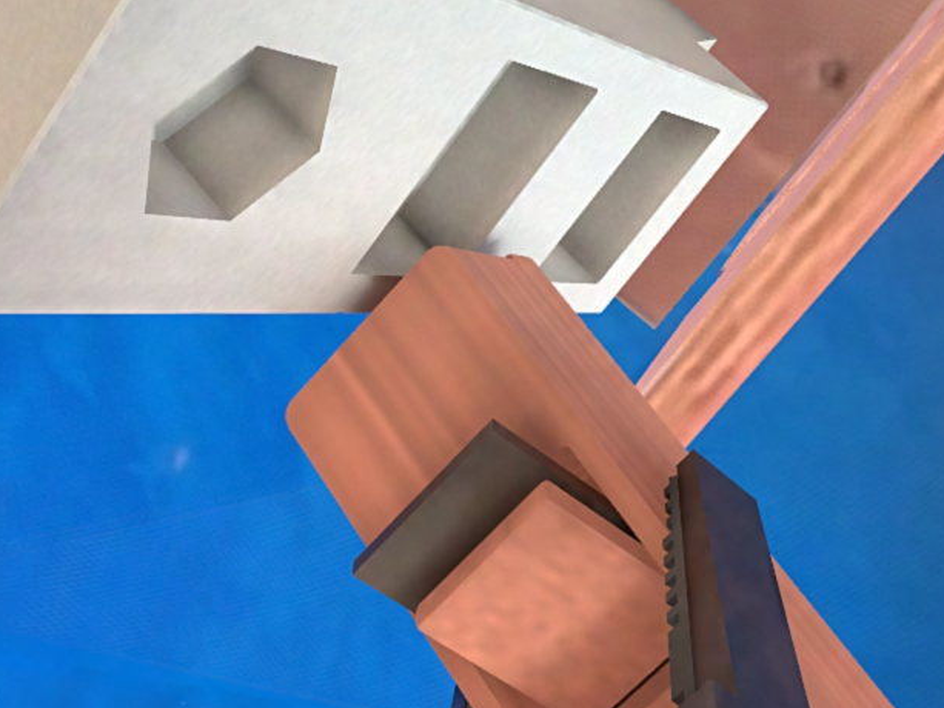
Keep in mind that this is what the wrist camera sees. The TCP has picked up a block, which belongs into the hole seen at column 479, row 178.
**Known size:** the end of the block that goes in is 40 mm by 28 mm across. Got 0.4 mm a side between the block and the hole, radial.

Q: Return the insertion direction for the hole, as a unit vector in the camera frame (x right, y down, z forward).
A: [-0.66, -0.65, 0.38]
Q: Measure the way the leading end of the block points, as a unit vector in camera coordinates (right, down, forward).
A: [-0.59, -0.70, 0.40]
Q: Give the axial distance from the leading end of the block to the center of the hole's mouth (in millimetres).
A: 4.1 mm
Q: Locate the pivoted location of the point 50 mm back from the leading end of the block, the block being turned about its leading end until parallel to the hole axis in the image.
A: [612, 559]
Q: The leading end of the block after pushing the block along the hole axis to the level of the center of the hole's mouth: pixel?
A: [394, 314]
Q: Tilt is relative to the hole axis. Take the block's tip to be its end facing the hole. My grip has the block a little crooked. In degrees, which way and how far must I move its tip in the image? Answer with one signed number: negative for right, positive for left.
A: 5°
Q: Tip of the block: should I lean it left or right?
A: Left.
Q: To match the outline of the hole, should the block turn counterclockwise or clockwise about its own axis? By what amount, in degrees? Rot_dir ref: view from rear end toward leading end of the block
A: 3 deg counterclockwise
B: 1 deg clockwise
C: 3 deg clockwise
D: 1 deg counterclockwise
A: A
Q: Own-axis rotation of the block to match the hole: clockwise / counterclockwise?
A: counterclockwise
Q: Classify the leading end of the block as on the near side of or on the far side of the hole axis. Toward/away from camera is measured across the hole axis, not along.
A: far side
